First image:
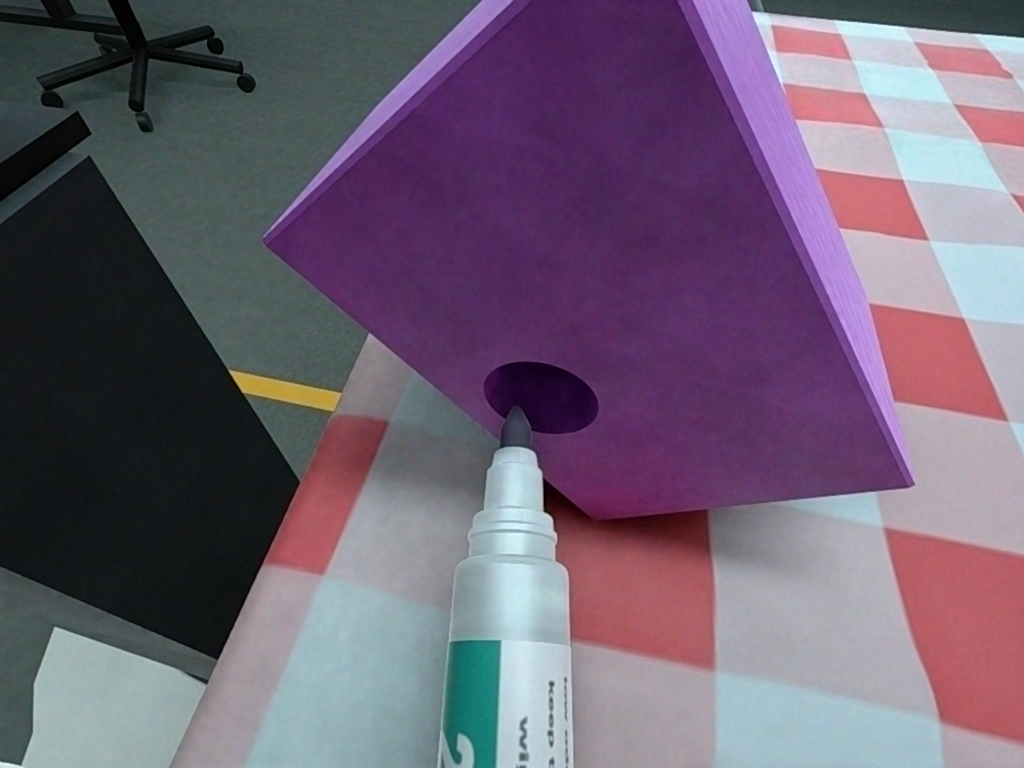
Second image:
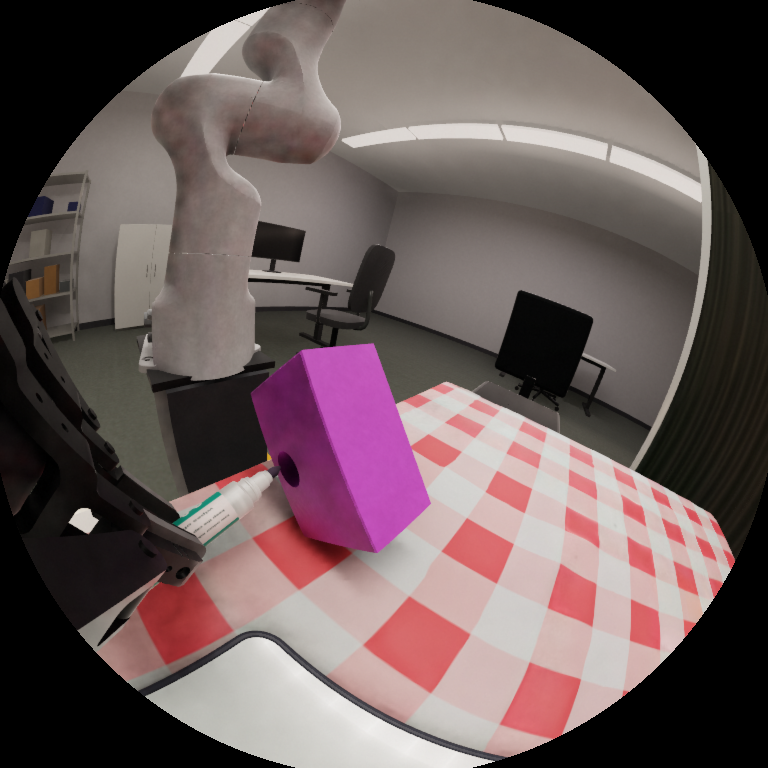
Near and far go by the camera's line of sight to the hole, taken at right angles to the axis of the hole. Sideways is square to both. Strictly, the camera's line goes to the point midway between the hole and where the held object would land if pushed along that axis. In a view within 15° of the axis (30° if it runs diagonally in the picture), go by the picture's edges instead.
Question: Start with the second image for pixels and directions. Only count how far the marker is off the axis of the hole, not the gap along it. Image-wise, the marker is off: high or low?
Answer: High
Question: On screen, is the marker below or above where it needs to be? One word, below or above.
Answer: above
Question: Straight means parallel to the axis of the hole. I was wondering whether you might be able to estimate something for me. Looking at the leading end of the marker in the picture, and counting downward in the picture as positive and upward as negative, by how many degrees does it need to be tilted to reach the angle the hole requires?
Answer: +13.2°
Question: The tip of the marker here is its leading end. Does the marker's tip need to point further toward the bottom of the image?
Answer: Yes
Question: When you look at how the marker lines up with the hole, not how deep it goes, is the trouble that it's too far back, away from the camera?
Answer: Yes
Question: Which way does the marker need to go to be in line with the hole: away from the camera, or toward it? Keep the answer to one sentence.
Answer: It needs to go toward the camera.
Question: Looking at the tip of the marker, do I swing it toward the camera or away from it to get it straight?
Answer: Toward
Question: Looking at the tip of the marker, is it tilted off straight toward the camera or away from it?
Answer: Away
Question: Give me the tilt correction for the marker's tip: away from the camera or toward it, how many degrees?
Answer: Toward the camera, 3.1°
